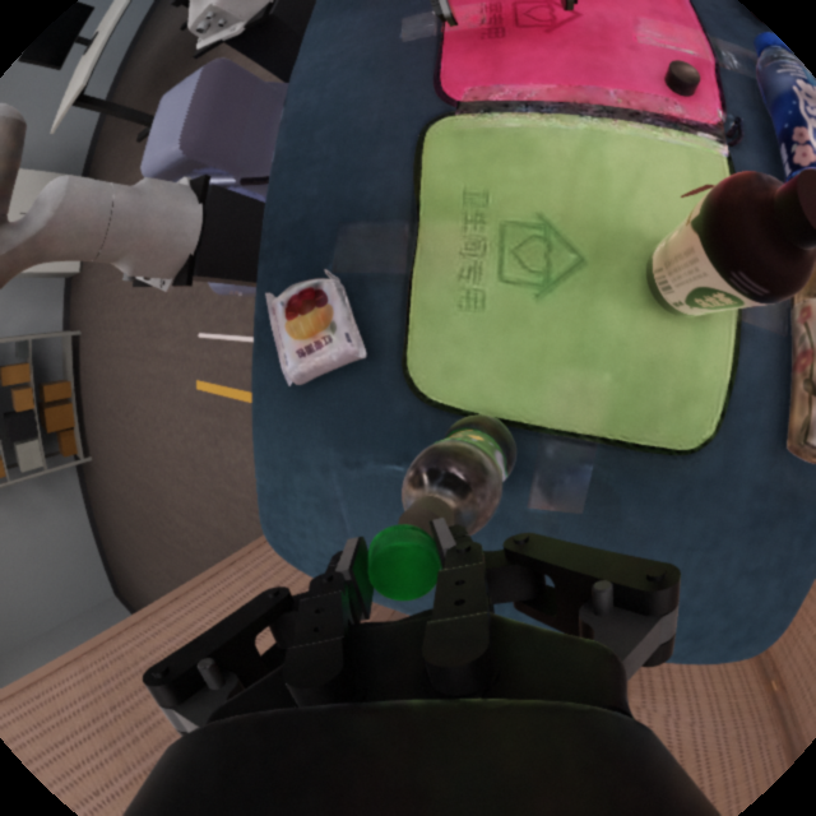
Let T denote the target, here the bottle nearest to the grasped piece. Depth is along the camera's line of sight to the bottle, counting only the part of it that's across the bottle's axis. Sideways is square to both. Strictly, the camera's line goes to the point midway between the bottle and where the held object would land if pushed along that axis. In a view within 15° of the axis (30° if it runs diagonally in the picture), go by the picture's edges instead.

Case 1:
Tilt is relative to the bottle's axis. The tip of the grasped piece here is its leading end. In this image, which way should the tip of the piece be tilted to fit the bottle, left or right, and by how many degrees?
Right, 20 degrees
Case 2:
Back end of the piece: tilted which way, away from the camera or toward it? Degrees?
Toward the camera, 17°
